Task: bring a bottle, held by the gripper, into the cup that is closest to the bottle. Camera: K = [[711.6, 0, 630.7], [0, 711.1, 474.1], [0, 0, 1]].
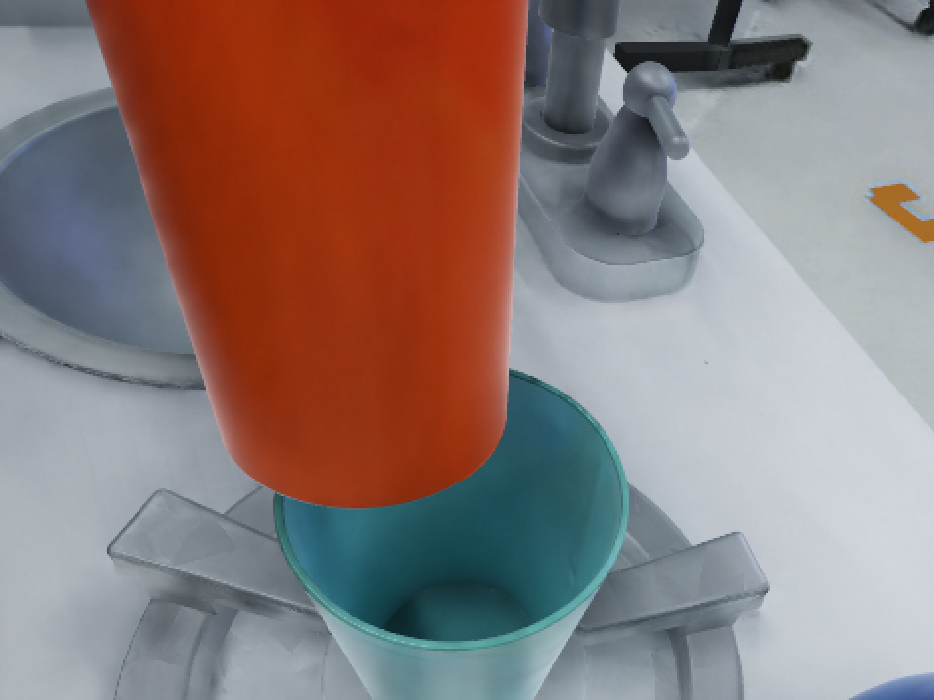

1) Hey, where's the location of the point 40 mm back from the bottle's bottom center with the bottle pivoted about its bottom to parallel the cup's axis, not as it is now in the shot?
(332, 117)

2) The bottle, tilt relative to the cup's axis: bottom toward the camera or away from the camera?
Toward

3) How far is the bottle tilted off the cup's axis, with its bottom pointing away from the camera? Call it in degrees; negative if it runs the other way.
-8

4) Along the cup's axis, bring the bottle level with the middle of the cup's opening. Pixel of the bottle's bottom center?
(376, 454)

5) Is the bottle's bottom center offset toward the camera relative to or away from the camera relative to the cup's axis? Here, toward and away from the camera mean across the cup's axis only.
Away

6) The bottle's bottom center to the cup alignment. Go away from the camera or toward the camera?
Toward

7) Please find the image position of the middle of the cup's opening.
(462, 485)

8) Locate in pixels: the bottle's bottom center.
(371, 413)

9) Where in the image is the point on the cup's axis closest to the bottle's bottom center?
(463, 446)

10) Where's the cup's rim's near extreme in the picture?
(476, 639)

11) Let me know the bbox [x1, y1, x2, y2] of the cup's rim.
[283, 367, 621, 639]

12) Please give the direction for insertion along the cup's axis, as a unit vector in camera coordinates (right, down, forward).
[-0.20, 0.58, 0.79]

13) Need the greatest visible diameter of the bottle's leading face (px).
284 px

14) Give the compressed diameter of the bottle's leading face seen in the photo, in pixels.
179 px

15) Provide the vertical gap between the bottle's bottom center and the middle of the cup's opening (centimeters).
0.90 cm

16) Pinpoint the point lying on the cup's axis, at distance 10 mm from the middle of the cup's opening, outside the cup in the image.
(463, 442)
